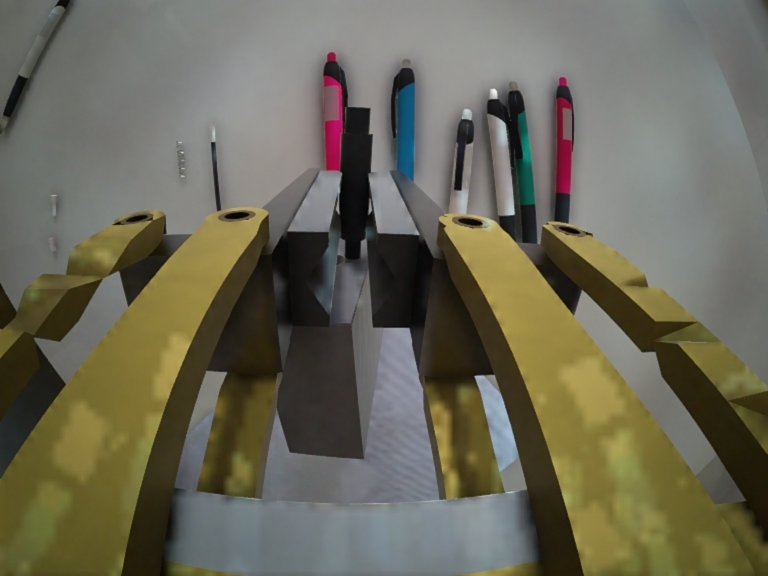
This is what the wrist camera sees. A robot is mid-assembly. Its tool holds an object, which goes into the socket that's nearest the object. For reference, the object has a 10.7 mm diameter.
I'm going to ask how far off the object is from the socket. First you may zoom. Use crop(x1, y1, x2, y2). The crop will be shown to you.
crop(280, 140, 430, 290)
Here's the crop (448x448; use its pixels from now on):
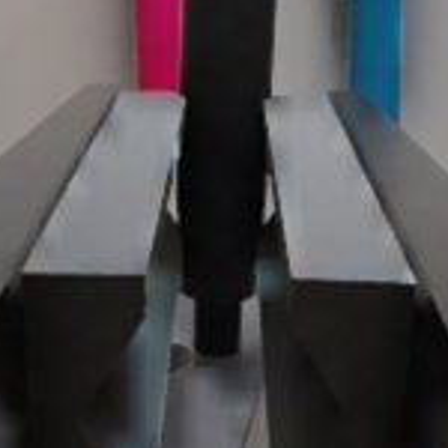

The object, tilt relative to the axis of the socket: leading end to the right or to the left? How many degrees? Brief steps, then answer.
Leading end at x=216, y=348
30 mm back along its center line: x=224, y=108
If it were straight, that would be at x=203, y=108
The difference has a component of 21.1 px to the right
At about 8.65 px/mm, that's 21.1 / 8.65 = 2.4 mm
Its back end leans asin(2.4 / 30) = 5° that way, so its leading end points to the left
Answer: 5 degrees left

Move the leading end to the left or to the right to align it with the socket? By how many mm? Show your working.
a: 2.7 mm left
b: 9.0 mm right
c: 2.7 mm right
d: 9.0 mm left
Leading end at x=216, y=348, socket at x=145, y=359
Gap along the axis ≈ 0.8 mm
Pushed straight in, it lands at x=217, y=354
Its miss has a component of 72.5 px to the right
Scale that way ≈ 8.02 px/mm
Offset = 72.5 / 8.02 = 9.0 mm
Answer: d
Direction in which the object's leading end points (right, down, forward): [-0.06, 0.89, 0.44]
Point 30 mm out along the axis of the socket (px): x=125, y=120
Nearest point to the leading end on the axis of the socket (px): x=144, y=353
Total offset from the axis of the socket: 9.0 mm
